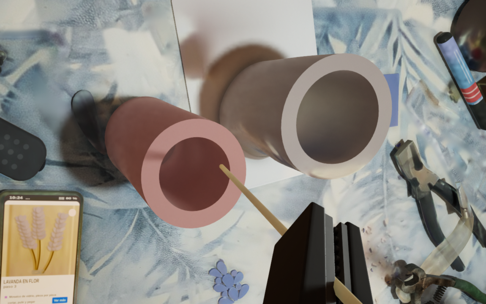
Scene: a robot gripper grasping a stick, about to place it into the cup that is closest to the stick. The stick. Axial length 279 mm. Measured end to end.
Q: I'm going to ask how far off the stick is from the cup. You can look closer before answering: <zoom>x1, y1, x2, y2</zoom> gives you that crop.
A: <zoom>120, 70, 300, 250</zoom>
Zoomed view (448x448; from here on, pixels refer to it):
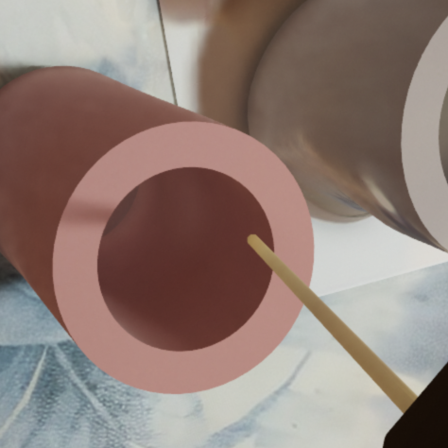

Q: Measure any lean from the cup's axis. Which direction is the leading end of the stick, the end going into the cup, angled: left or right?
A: right

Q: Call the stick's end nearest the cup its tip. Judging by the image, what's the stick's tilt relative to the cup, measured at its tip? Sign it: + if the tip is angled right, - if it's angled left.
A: 11.8°

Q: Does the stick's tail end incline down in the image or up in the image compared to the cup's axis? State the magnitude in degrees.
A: Up, 6.4°

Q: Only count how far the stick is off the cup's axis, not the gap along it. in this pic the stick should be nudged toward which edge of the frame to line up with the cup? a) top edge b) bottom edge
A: b

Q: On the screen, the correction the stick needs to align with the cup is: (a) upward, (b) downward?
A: (b) downward
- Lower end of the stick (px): (253, 240)
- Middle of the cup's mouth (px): (188, 260)
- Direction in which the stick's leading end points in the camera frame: [-0.15, -0.10, 0.98]

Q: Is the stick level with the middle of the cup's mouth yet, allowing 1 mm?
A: No
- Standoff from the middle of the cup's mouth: 21.9 mm
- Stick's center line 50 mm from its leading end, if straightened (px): (319, 285)
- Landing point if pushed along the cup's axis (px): (228, 223)
